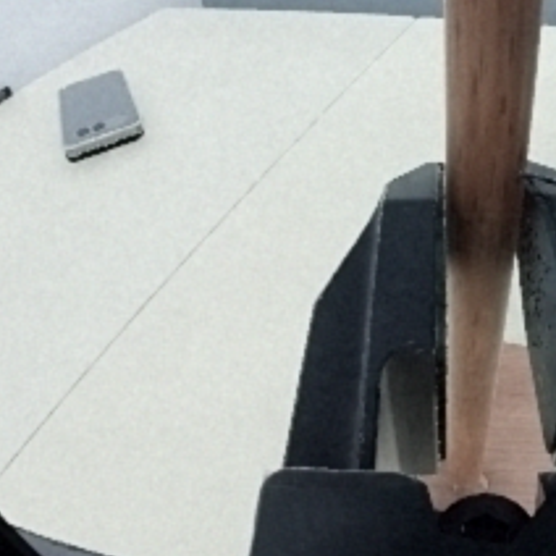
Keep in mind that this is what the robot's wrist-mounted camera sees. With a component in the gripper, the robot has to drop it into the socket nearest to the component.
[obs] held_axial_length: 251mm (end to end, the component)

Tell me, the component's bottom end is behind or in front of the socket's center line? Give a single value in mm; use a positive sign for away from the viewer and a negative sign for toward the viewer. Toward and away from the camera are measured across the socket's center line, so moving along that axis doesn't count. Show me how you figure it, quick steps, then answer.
Bottom at [464, 473], socket at [470, 483]
Gap along the axis ≈ 4.0 mm
Pushed straight in, it lands at [464, 477]
Its miss has a component of 5.9 px away from the viewer
Scale that way ≈ 2.31 px/mm
Offset = 5.9 / 2.31 = 2.6 mm
Answer: 2.6

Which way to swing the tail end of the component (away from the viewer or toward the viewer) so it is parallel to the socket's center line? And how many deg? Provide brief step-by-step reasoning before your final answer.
Bottom at [464, 473]
50 mm back along its center line: [468, 428]
If it were straight, that would be at [463, 401]
The difference has a component of 25.2 px toward the viewer
At about 2.76 px/mm, that's 25.2 / 2.76 = 9.1 mm
Its tail end leans asin(9.1 / 50) = 10° that way, so its bottom points away from the viewer
Answer: 10° away

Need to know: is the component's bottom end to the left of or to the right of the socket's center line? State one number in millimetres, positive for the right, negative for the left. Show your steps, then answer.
Bottom at [464, 473], socket at [470, 483]
Gap along the axis ≈ 4.0 mm
Pushed straight in, it lands at [464, 477]
Its miss has a component of 5.4 px to the left
Scale that way ≈ 2.74 px/mm
Offset = 5.4 / 2.74 = 2.0 mm
Answer: -2.0

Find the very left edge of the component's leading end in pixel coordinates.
[448, 473]
